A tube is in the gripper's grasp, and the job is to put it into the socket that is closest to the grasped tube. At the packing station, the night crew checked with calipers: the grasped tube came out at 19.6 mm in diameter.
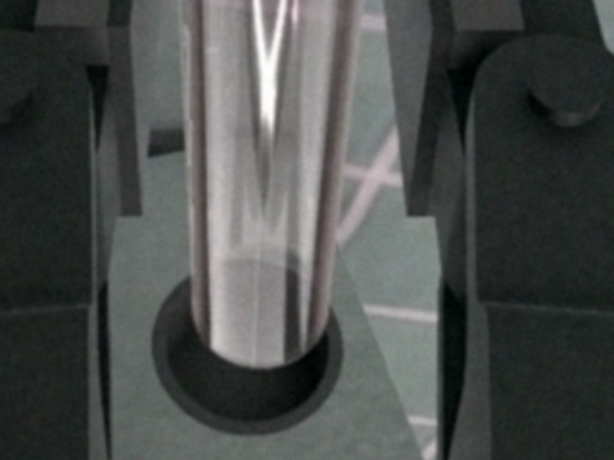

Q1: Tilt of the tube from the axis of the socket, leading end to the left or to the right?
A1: Right

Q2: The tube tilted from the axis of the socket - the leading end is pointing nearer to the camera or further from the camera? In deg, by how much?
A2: Further, 5°

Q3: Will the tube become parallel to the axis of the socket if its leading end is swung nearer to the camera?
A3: Yes

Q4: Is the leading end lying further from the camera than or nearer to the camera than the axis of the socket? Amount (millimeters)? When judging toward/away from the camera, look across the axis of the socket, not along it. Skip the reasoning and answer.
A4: Further, 5 mm
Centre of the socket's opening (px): (248, 343)
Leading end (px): (260, 304)
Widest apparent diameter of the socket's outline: 163 px
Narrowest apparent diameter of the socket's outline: 149 px
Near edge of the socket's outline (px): (231, 419)
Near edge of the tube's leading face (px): (246, 370)
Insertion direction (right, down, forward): [-0.15, 0.69, 0.71]
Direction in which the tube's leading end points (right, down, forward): [-0.06, 0.64, 0.76]
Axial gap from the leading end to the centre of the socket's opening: 3 mm
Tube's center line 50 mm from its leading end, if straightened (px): (308, 87)
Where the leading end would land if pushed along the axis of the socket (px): (258, 314)
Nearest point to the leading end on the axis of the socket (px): (250, 334)
